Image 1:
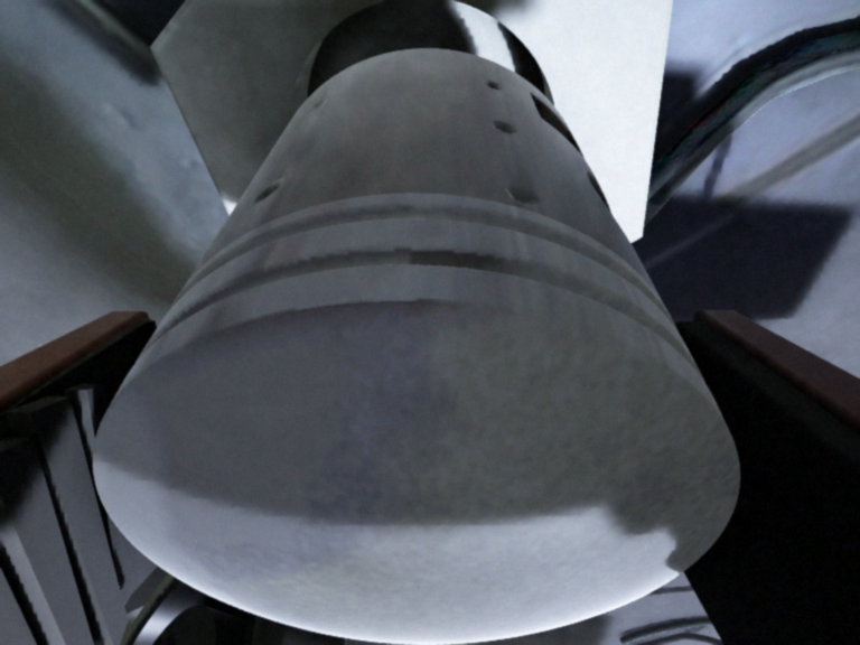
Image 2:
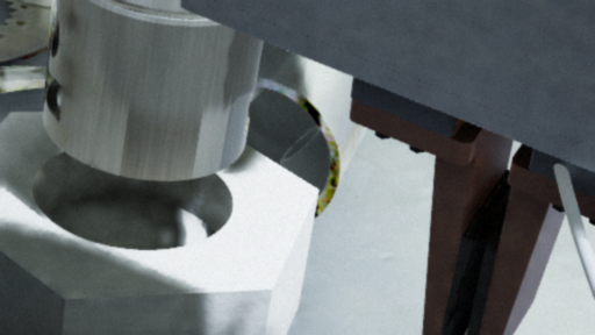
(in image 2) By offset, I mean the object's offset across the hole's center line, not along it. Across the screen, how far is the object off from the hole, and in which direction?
1.1 mm to the right

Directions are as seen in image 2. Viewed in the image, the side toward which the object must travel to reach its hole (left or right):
Left

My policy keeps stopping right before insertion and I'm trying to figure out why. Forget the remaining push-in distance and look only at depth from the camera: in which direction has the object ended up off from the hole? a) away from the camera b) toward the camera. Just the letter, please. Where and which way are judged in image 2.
b

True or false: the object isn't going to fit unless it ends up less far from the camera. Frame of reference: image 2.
False
